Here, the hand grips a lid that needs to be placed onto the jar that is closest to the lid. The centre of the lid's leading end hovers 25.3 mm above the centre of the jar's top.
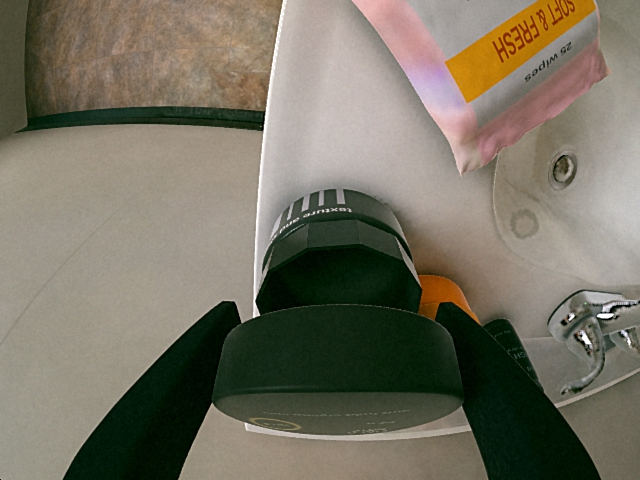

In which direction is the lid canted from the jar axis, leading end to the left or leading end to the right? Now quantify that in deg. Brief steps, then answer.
Leading end at (338, 363)
10 mm back along its center line: (338, 393)
If it were straight, that would be at (338, 391)
The difference has a component of 0.7 px to the left
At about 3.31 px/mm, that's 0.7 / 3.31 = 0.2 mm
Its back end leans asin(0.2 / 10) = 1° that way, so its leading end points to the right
=> 1 deg right

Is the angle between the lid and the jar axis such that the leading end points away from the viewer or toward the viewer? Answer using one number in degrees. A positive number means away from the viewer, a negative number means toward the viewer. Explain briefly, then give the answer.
If it were straight, the lid would be seen about 59° from end-on
It's seen about 69° from end-on
Its back end leans 69 - 59 = 10° away from the viewer, so its leading end points toward the viewer
=> -10

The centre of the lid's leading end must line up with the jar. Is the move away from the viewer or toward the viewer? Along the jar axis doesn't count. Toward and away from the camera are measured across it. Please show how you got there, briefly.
Leading end at (338, 363), jar at (339, 312)
Gap along the axis ≈ 25.3 mm
Pushed straight on, it lands at (336, 307)
Its miss has a component of 5.5 px toward the viewer
Scale that way ≈ 1.7 px/mm
Offset = 5.5 / 1.7 = 3.2 mm
=> away

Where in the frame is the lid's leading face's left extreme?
(230, 359)

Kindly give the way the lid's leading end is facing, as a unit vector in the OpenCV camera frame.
[0.03, -0.68, 0.73]
